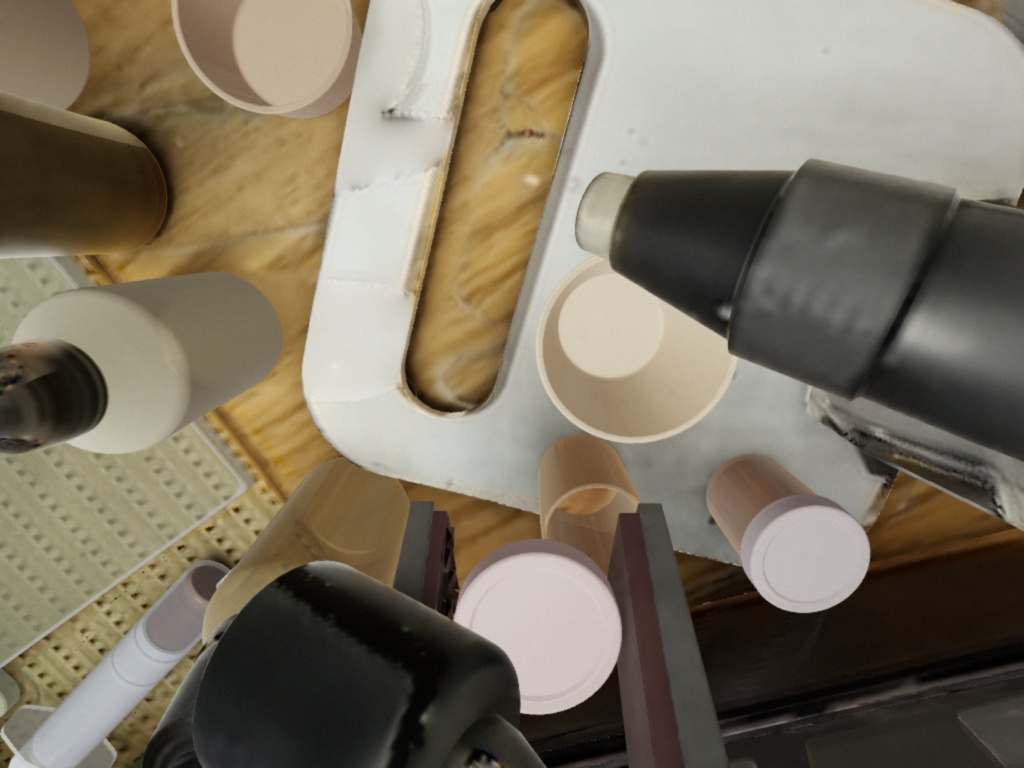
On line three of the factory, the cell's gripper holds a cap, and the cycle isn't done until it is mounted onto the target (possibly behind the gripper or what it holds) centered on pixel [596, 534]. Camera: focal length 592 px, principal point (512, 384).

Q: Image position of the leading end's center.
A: (536, 616)
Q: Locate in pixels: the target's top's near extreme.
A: (587, 484)
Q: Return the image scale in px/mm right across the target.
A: 5.1
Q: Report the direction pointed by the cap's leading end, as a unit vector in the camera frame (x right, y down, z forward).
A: [0.02, -0.08, 1.00]
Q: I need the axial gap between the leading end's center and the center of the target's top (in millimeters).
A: 29.6
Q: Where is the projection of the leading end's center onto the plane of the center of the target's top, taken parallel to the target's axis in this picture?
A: (529, 521)
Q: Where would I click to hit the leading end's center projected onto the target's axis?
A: (624, 632)
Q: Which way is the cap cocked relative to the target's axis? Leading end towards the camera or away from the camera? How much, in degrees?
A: 10° away
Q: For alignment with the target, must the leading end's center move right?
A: Yes
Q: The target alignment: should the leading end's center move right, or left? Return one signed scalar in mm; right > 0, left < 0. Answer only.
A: 12.4
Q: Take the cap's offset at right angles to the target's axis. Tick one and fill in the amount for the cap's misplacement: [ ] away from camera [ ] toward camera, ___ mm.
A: Toward camera, 5.2 mm
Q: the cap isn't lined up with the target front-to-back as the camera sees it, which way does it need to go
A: back, away from the camera
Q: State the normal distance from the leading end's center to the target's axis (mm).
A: 13.4
